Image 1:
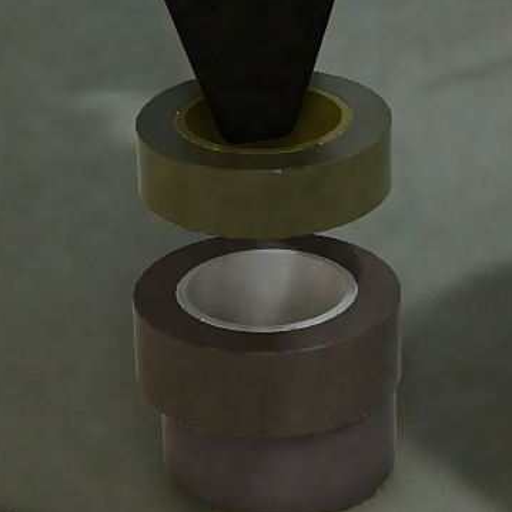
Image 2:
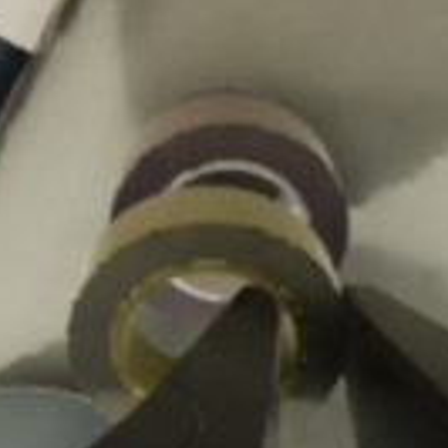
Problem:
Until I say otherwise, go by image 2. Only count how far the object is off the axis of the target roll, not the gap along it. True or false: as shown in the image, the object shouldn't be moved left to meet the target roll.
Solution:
True

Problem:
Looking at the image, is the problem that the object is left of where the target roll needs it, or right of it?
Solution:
It's left of it.

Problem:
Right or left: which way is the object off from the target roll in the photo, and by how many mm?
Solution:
Left, 3.8 mm
